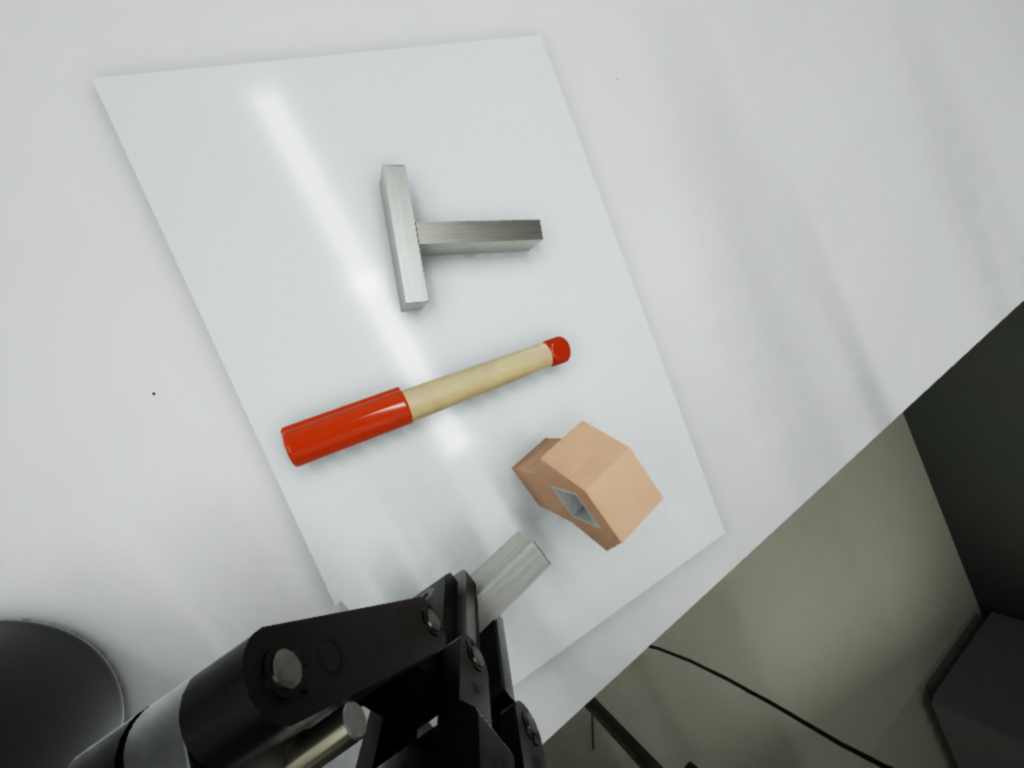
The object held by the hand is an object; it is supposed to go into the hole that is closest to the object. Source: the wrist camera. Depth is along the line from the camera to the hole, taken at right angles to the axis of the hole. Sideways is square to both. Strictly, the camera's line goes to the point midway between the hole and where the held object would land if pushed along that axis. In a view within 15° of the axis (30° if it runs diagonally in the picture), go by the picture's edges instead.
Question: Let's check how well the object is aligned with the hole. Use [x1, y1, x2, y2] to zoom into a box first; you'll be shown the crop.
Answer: [440, 420, 640, 620]
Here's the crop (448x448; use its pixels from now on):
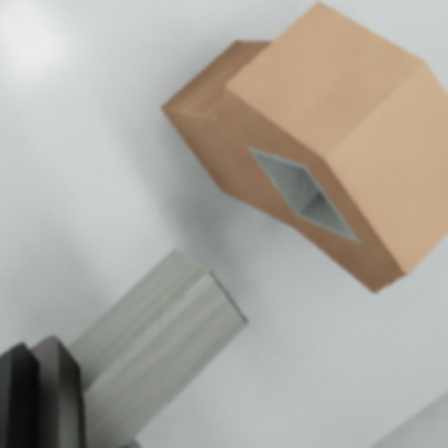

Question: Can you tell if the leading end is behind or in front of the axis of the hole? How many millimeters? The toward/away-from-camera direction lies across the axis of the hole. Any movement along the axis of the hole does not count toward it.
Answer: In front, 5 mm

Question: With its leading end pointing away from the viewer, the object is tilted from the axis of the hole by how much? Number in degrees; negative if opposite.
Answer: 0

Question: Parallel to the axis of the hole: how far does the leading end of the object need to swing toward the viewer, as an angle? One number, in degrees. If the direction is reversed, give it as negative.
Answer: 0

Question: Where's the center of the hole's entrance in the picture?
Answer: (300, 192)

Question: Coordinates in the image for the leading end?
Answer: (211, 283)

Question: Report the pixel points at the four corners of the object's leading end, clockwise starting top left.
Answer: (175, 246), (211, 270), (250, 323), (211, 294)

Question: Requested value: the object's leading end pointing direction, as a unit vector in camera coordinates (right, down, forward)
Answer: [0.75, -0.58, 0.32]

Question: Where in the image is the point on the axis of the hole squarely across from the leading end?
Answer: (206, 284)

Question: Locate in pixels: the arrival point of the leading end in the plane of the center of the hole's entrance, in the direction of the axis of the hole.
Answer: (307, 189)
